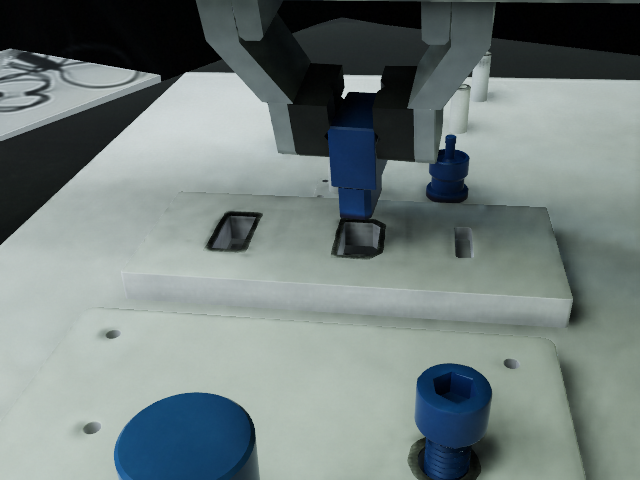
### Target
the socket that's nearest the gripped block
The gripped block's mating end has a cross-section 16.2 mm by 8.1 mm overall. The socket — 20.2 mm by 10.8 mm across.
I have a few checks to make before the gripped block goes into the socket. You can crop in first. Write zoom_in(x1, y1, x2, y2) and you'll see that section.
zoom_in(220, 70, 460, 310)
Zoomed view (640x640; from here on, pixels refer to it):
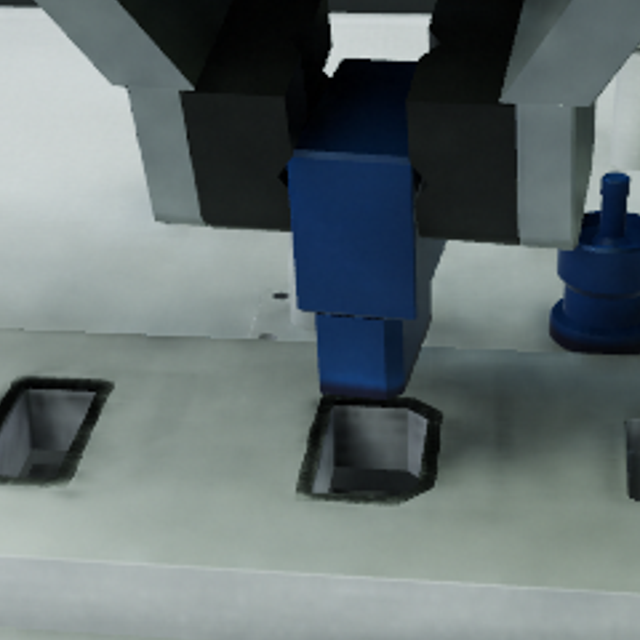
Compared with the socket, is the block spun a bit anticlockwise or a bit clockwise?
clockwise
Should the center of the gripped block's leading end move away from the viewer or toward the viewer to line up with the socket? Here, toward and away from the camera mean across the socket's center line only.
away
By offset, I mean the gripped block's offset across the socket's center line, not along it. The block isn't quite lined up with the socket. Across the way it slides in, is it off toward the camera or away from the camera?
toward
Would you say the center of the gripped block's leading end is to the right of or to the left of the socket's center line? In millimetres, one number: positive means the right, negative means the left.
0.5
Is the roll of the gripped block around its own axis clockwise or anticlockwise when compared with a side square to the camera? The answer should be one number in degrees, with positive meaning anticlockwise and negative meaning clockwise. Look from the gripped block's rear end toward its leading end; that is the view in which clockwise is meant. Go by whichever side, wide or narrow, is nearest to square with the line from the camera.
-14
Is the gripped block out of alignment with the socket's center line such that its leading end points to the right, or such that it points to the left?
right
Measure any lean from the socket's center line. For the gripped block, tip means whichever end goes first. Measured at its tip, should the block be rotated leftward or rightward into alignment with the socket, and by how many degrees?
Leftward, 2°
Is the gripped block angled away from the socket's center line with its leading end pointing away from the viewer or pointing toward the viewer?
away
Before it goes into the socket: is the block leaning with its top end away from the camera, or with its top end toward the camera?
toward
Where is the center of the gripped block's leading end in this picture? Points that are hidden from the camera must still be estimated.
[378, 352]
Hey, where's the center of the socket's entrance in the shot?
[373, 446]
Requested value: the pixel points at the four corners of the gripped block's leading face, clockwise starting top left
[357, 306], [434, 313], [401, 401], [319, 393]
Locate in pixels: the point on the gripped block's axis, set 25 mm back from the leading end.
[369, 124]
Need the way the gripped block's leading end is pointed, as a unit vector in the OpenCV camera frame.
[0.07, 0.81, 0.59]
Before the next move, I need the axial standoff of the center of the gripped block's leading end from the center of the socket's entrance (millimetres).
14.1 mm
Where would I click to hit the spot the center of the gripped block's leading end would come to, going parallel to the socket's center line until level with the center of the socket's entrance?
[378, 473]
